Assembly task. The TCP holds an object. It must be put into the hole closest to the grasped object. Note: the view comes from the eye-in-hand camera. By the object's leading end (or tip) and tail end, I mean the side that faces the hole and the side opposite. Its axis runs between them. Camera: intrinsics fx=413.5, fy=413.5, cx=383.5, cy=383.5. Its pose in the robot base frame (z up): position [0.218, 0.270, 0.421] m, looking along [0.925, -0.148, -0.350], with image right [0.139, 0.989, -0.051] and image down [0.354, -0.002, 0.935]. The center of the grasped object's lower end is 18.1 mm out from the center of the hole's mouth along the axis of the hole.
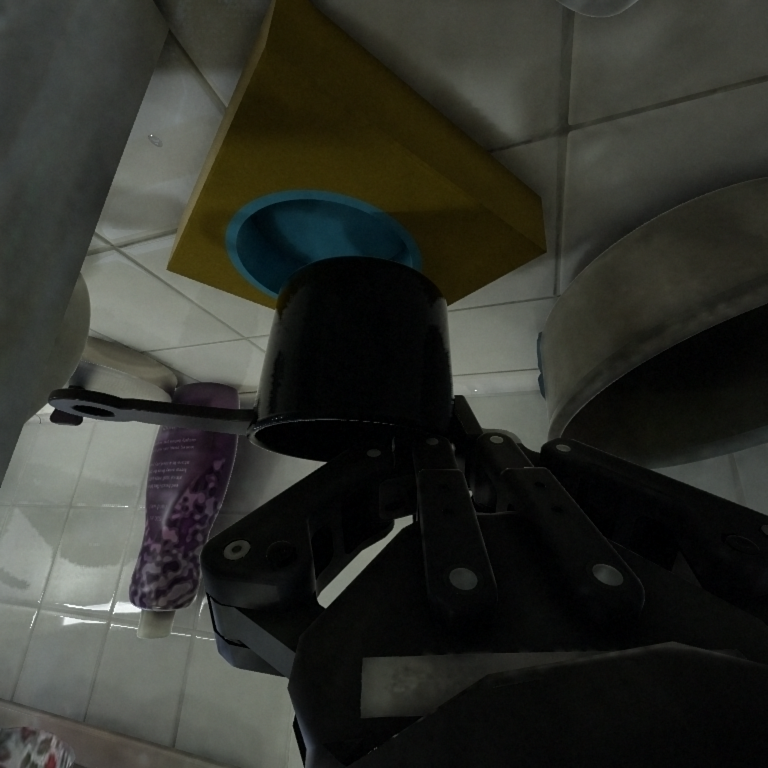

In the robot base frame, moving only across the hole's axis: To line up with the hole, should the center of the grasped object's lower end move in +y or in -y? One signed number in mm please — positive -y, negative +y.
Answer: 17.3

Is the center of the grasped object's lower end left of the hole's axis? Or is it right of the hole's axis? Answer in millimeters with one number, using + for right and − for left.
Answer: 17.7

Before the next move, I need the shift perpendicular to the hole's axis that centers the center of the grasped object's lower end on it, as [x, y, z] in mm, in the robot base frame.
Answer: [-4.1, -17.3, 0.0]

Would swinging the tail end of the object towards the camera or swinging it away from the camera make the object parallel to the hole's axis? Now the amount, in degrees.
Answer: Away, 1°

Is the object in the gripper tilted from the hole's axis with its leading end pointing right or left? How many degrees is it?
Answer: 0°

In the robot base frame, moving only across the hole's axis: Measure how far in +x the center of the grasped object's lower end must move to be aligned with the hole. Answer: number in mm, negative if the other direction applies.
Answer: -4.1
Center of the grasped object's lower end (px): (363, 305)
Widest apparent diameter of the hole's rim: 178 px
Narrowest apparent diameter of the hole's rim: 106 px
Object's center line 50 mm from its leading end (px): (356, 417)
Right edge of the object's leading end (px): (442, 314)
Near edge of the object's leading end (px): (373, 253)
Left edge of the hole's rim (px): (237, 253)
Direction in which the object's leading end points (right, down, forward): [0.04, -0.93, 0.36]
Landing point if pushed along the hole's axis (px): (366, 269)
